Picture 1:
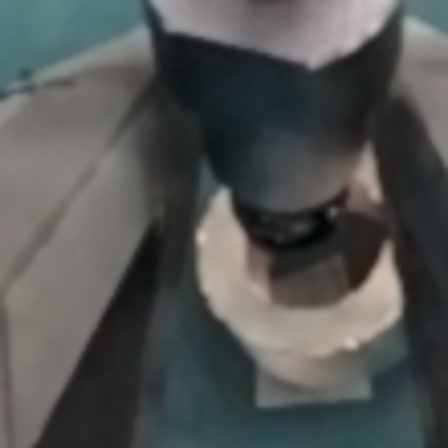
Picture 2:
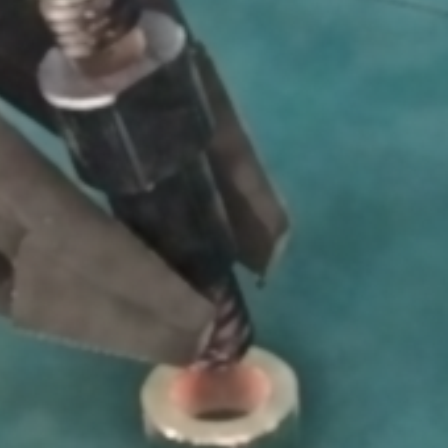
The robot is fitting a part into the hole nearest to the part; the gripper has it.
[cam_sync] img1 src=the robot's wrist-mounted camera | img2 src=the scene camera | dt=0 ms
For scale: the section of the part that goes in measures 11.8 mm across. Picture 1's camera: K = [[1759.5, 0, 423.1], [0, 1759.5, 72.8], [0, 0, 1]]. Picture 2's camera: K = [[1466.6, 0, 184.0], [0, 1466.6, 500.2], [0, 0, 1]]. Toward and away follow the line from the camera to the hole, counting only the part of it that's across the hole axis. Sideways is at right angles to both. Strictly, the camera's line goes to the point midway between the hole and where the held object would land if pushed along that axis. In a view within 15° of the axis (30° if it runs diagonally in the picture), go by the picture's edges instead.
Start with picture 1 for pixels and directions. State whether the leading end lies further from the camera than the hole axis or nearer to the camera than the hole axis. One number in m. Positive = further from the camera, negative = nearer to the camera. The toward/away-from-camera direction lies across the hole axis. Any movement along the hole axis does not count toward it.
+0.0003

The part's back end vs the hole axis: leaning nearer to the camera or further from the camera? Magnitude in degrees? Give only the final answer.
nearer, 11°

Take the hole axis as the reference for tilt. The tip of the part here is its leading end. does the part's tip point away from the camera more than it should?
yes

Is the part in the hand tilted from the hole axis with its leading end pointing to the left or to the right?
left

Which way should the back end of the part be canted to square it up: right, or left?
It should be canted left.
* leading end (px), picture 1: (291, 206)
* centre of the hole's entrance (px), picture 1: (314, 240)
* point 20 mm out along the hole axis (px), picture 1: (264, 157)
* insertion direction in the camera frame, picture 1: [0.18, 0.47, 0.86]
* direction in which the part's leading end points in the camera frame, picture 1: [-0.05, 0.41, 0.91]
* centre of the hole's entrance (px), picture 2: (219, 391)
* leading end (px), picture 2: (218, 348)
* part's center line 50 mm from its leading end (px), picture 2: (118, 85)
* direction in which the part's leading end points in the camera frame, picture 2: [0.28, 0.61, 0.74]
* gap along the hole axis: 0.0084 m
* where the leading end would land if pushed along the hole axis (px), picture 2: (221, 390)
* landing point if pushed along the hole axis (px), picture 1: (311, 239)
